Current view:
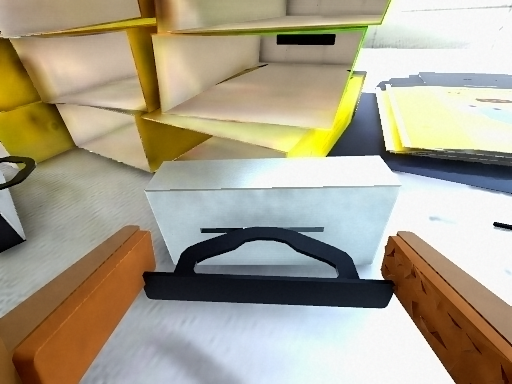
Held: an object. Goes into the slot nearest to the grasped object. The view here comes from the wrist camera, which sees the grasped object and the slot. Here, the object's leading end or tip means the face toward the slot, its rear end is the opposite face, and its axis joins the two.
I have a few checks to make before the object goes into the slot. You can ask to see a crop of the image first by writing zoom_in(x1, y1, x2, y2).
zoom_in(150, 30, 460, 340)
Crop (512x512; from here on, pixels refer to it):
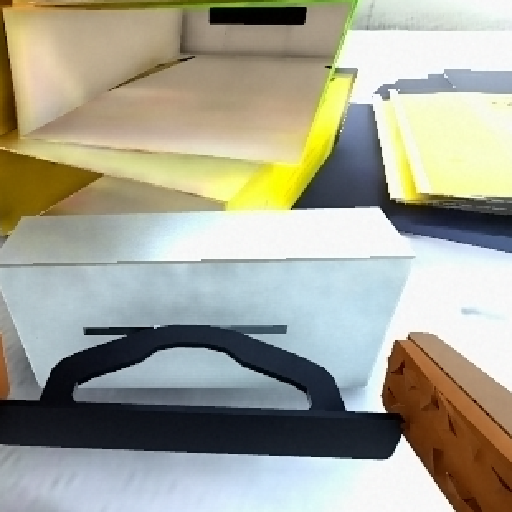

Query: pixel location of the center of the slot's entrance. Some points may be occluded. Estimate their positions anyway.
[183, 330]

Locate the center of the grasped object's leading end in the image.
[191, 327]

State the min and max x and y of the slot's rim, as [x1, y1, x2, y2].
[82, 325, 287, 335]

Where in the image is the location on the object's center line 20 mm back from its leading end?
[190, 407]

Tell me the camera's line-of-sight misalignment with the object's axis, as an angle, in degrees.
41 deg

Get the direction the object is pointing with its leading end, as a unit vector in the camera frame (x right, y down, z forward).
[0.05, -0.53, 0.85]

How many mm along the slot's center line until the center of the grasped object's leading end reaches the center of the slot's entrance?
13 mm

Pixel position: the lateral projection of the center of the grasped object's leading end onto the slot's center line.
[182, 371]

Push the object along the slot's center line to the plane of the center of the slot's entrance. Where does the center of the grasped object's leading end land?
[191, 287]

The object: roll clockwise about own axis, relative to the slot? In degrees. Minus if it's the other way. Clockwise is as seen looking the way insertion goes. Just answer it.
2

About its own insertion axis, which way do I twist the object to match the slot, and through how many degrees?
Counterclockwise, through 2 degrees.

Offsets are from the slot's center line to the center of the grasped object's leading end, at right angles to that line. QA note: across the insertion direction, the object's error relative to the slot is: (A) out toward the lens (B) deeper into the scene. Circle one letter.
A

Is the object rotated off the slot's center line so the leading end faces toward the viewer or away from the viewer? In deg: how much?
away, 5 deg

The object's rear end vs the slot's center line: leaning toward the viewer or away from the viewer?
toward
